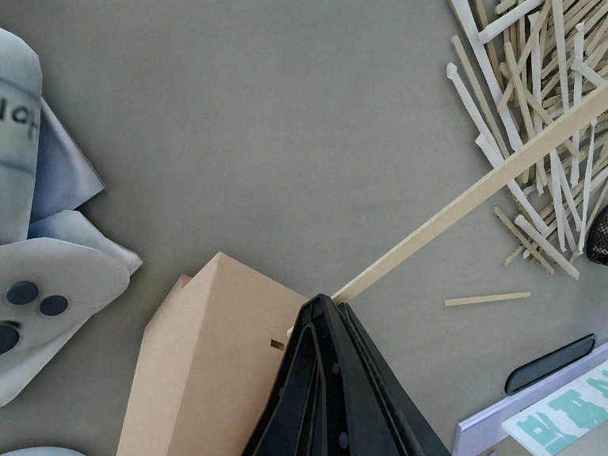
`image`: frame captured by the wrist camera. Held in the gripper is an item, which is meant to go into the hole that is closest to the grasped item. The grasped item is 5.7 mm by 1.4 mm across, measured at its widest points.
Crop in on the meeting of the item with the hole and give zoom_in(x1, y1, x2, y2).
zoom_in(210, 290, 310, 390)
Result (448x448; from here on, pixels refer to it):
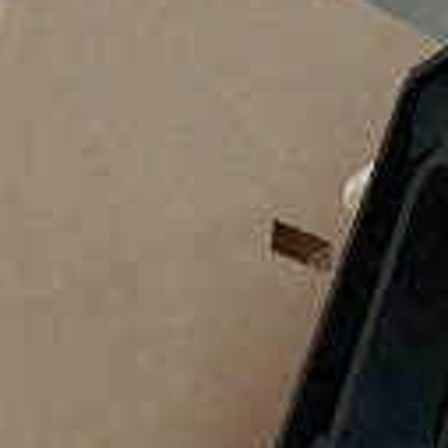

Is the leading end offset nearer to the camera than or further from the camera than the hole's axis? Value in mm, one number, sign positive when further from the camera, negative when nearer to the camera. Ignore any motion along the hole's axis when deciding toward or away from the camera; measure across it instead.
-3

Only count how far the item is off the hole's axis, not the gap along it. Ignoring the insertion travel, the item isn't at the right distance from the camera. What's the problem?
It's too close to the camera.
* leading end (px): (357, 210)
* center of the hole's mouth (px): (302, 246)
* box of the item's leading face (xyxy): [336, 195, 378, 224]
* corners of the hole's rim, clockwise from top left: (272, 218), (332, 242), (332, 275), (271, 251)
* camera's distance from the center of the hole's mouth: 13.4 cm
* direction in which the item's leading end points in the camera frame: [-0.61, 0.63, 0.47]
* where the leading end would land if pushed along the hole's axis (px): (283, 257)
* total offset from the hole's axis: 3 mm
